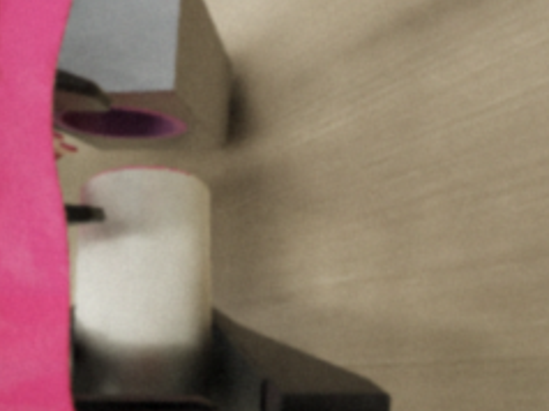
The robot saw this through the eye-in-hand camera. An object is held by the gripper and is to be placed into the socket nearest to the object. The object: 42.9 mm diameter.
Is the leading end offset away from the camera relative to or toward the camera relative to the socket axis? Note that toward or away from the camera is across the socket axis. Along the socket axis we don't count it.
toward
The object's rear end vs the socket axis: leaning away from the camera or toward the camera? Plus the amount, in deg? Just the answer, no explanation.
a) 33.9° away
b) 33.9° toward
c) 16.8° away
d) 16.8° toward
d
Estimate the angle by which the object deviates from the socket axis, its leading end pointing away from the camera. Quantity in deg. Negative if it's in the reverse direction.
16.8
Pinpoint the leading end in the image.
(144, 191)
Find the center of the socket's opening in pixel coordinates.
(118, 124)
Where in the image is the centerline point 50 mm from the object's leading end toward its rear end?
(142, 341)
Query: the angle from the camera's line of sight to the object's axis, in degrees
67.7°
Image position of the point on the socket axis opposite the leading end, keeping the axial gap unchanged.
(113, 197)
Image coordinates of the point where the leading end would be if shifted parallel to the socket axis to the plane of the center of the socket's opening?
(150, 104)
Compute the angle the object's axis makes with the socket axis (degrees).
17.0°
